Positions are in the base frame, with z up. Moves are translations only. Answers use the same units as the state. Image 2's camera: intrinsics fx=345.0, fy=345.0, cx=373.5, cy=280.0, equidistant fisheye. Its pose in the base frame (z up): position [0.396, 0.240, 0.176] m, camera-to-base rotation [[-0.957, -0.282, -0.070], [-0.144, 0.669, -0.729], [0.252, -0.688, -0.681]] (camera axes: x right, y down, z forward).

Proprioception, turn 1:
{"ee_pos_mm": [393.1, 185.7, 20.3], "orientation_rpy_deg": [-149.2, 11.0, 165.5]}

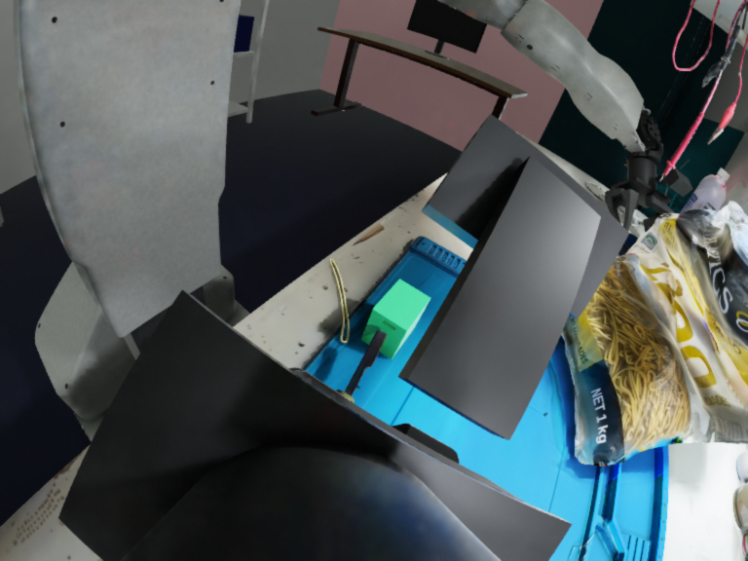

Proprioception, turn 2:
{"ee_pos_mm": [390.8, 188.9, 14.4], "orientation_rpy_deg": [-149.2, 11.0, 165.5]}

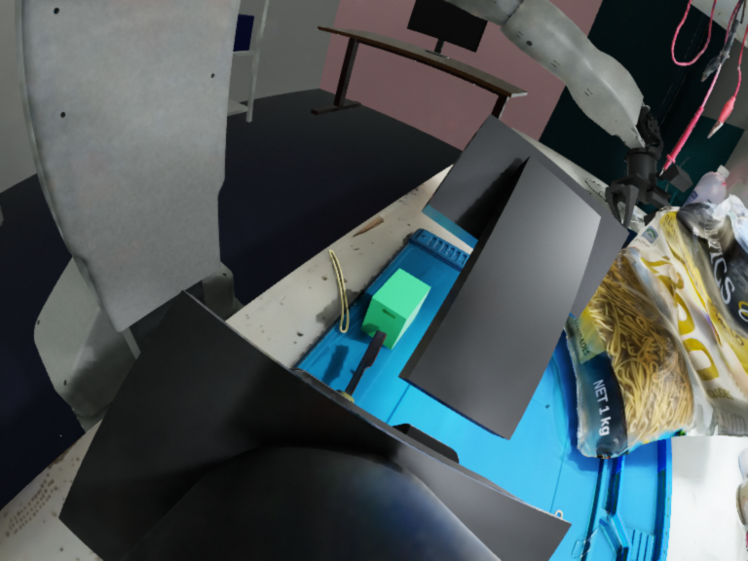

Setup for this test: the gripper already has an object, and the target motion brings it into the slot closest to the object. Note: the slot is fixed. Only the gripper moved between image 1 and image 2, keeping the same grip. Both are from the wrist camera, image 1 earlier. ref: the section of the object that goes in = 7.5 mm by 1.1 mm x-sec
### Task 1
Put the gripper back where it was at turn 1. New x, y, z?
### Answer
[393.1, 185.7, 20.3]

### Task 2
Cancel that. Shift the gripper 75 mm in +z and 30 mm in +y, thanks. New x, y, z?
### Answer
[390.8, 218.9, 89.4]
